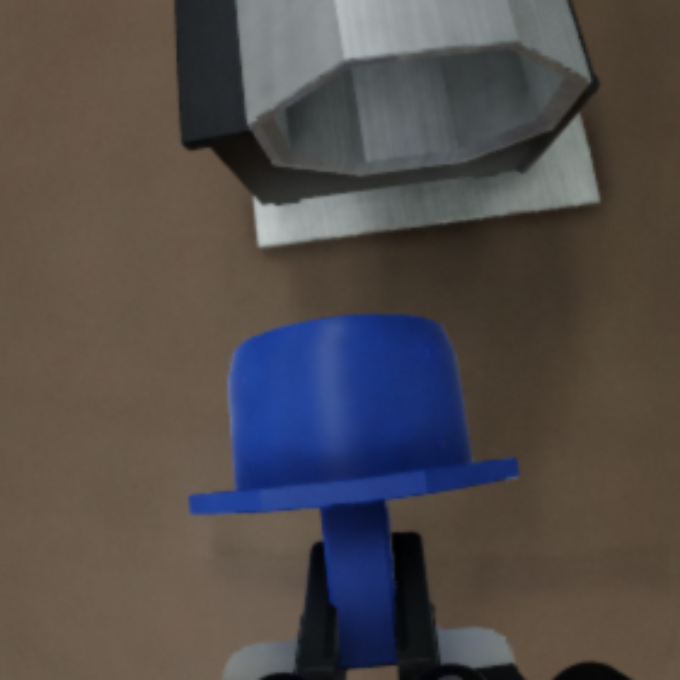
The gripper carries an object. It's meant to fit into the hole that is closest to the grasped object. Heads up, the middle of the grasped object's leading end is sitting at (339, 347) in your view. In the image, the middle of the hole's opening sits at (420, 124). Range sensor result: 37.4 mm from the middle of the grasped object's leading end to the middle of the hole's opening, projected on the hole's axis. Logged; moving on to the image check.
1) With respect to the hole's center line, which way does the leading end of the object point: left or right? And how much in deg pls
left, 1 degree
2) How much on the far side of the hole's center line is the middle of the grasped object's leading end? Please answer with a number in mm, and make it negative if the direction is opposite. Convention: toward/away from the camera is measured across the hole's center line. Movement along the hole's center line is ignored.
26.2
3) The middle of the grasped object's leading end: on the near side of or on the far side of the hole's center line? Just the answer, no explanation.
far side
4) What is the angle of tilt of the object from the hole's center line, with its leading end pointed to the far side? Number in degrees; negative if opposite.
15
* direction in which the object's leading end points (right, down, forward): [-0.10, -0.91, 0.39]
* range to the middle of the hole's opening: 10.7 cm
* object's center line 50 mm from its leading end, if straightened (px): (365, 565)
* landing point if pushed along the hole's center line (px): (318, 179)
